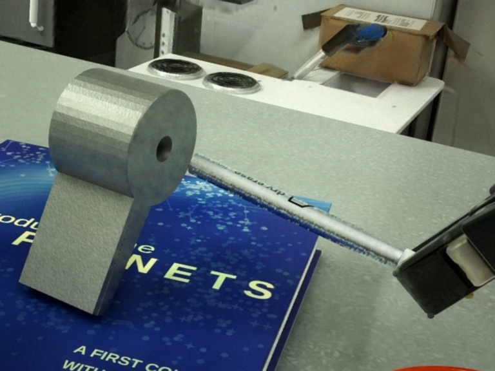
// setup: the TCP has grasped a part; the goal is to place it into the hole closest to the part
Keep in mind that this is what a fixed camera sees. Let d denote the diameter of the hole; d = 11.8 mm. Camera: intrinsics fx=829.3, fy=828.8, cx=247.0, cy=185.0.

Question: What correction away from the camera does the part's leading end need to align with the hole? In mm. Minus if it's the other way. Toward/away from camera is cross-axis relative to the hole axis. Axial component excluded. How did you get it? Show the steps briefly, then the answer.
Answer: Leading end at (193, 162), hole at (164, 149)
Gap along the axis ≈ 13.5 mm
Pushed straight in, it lands at (167, 154)
Its miss has a component of 4.9 px away from the camera
Scale that way ≈ 1.19 px/mm
Offset = 4.9 / 1.19 = 4.1 mm
Answer: -4.1

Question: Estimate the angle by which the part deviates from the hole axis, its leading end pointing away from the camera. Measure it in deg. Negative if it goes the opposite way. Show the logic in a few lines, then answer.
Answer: If it were straight, the part would be seen about 61° from end-on
It's seen about 65° from end-on
Its rear end leans 65 - 61 = 4° away from the camera, so its leading end points toward the camera
Answer: -4

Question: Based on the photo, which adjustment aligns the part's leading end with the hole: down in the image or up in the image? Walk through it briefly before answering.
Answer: Leading end at (193, 162), hole at (164, 149)
Gap along the axis ≈ 13.5 mm
Pushed straight in, it lands at (167, 154)
Its miss has a component of 4.0 px down in the image
Scale that way ≈ 2.31 px/mm
Offset = 4.0 / 2.31 = 1.7 mm
Answer: up

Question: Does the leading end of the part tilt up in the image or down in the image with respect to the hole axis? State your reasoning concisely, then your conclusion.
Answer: Leading end at (193, 162)
50 mm back along its center line: (294, 210)
If it were straight, that would be at (297, 195)
The difference has a component of 14.7 px down in the image
At about 2.46 px/mm, that's 14.7 / 2.46 = 6.0 mm
Its rear end leans asin(6.0 / 50) = 7° that way, so its leading end points up in the image
Answer: up
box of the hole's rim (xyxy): [156, 135, 172, 162]
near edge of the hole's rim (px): (157, 146)
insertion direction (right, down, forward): [-0.86, -0.28, 0.42]
